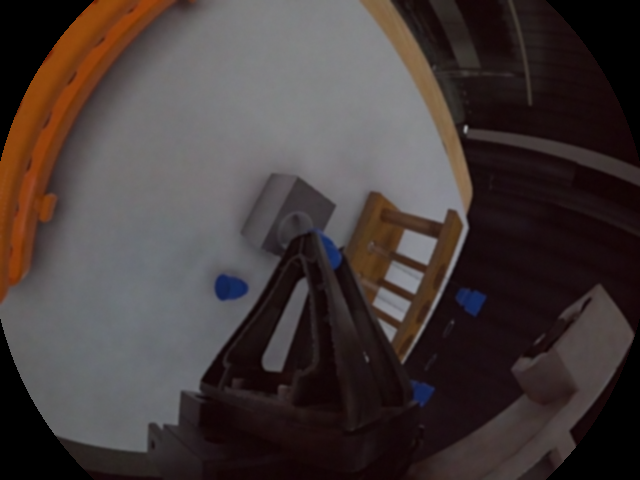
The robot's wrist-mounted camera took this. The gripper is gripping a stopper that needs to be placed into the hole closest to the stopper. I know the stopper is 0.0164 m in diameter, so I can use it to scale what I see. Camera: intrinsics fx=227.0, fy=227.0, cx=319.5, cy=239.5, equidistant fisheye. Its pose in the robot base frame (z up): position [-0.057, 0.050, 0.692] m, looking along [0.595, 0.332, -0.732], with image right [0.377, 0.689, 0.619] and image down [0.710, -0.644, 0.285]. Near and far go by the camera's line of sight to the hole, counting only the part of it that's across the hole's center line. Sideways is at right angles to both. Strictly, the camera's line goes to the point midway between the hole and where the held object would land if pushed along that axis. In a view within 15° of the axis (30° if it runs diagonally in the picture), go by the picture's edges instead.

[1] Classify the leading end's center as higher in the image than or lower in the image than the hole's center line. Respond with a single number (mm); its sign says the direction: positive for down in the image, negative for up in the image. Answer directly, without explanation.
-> 1.8
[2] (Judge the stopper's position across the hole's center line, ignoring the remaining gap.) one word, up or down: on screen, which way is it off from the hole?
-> down
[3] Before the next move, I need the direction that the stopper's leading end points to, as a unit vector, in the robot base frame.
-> [-0.05, 0.13, -0.99]
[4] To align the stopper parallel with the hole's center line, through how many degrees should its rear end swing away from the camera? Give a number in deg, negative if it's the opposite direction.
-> 1
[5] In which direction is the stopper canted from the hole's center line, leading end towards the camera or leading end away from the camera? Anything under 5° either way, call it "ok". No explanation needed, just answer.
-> ok
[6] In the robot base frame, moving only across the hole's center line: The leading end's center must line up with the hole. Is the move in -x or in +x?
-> -x
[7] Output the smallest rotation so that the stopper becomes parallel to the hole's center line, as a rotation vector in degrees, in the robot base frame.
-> [-8, -3, 0]
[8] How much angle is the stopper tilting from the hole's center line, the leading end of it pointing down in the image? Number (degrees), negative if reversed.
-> -8
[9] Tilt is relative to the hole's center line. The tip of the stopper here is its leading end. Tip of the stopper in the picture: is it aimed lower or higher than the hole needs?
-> higher
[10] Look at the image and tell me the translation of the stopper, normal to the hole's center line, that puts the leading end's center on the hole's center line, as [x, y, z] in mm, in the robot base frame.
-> [-1.1, 1.5, 0.0]
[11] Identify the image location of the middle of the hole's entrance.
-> [295, 232]
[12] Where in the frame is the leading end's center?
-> [311, 243]
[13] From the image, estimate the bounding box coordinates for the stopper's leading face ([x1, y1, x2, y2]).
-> [296, 228, 324, 258]
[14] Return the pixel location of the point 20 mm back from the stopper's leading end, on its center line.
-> [334, 262]
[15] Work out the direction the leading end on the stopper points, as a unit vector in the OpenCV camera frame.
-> [-0.54, -0.40, 0.74]
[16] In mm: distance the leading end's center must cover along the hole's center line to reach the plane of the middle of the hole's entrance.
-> 15.1 mm
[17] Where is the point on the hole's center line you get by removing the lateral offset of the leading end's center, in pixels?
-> [312, 240]
